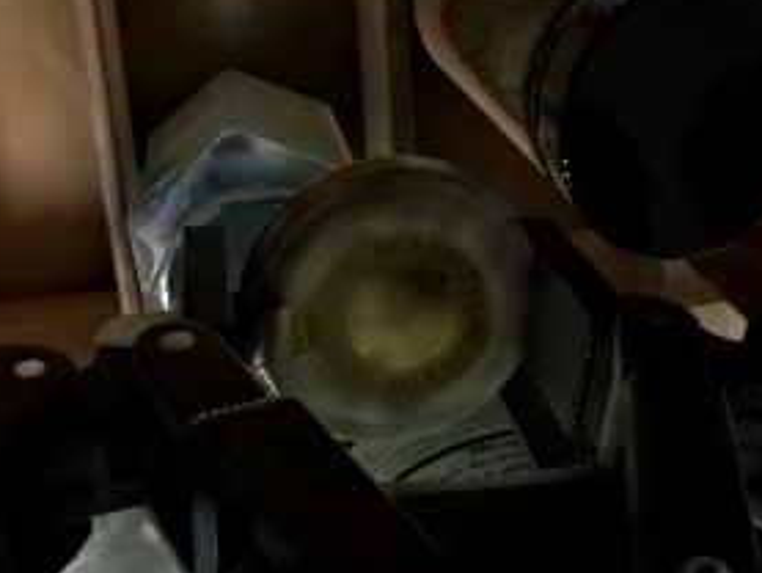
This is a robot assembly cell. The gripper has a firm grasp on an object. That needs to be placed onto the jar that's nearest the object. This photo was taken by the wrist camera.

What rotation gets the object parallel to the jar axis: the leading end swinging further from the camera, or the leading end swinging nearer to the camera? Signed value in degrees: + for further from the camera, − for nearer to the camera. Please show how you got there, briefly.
If it were straight, the object would be seen about 30° from end-on
It's seen about 27° from end-on
Its tail end leans 30 - 27 = 3° nearer to the camera, so its leading end points further from the camera
=> -3
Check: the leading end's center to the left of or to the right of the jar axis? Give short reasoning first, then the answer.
Leading end at (388, 299), jar at (265, 305)
Gap along the axis ≈ 20.2 mm
Pushed straight on, it lands at (367, 249)
Its miss has a component of 113.9 px to the right
Scale that way ≈ 5.39 px/mm
Offset = 113.9 / 5.39 = 21.1 mm
=> right
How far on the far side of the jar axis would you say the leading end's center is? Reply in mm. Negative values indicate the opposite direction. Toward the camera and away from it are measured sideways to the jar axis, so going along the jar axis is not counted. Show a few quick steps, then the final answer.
Leading end at (388, 299), jar at (265, 305)
Gap along the axis ≈ 20.2 mm
Pushed straight on, it lands at (367, 249)
Its miss has a component of 25.6 px nearer to the camera
Scale that way ≈ 4.78 px/mm
Offset = 25.6 / 4.78 = 5.4 mm
=> -5.4
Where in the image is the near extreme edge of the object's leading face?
(352, 160)
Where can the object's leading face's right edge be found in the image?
(529, 255)
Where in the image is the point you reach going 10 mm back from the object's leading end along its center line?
(400, 325)
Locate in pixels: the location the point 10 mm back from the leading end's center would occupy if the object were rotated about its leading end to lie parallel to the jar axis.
(400, 329)
